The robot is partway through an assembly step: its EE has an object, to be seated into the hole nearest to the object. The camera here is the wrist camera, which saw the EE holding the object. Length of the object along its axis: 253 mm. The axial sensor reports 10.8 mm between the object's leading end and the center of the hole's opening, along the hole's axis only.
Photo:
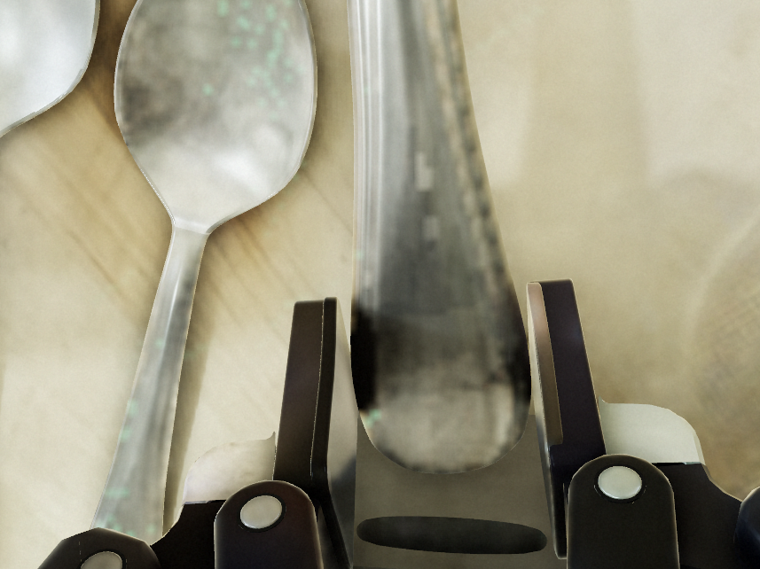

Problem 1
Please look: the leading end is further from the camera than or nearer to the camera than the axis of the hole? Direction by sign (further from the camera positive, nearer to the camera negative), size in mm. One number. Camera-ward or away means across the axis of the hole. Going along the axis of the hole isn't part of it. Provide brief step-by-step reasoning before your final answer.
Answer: Leading end at (450, 470), hole at (451, 534)
Gap along the axis ≈ 10.8 mm
Pushed straight in, it lands at (447, 527)
Its miss has a component of 7.3 px further from the camera
Scale that way ≈ 3.39 px/mm
Offset = 7.3 / 3.39 = 2.2 mm
=> +2.2

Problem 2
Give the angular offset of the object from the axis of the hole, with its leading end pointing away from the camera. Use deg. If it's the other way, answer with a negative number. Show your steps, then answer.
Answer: If it were straight, the object would be seen about 60° from end-on
It's seen about 55° from end-on
Its rear end leans 60 - 55 = 5° nearer to the camera, so its leading end points further from the camera
=> +5

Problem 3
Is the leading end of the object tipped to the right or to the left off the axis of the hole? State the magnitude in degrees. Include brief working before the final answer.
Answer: Leading end at (450, 470)
50 mm back along its center line: (421, 182)
If it were straight, that would be at (469, 172)
The difference has a component of 46.2 px to the left
At about 6.92 px/mm, that's 46.2 / 6.92 = 6.7 mm
Its rear end leans asin(6.7 / 50) = 8° that way, so its leading end points to the right
=> right, 8°
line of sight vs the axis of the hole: 56°
